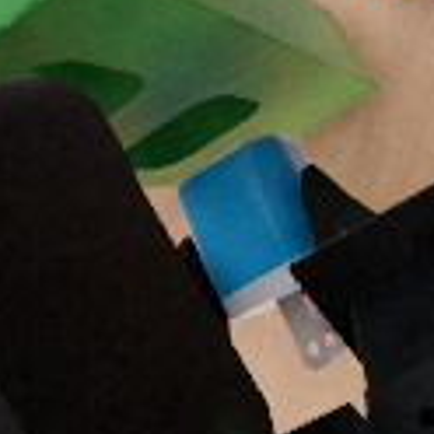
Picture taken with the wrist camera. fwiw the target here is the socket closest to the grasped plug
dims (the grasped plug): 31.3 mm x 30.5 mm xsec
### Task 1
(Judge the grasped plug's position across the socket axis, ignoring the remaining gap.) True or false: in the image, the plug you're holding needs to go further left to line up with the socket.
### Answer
True
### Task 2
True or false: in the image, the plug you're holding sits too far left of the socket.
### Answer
False
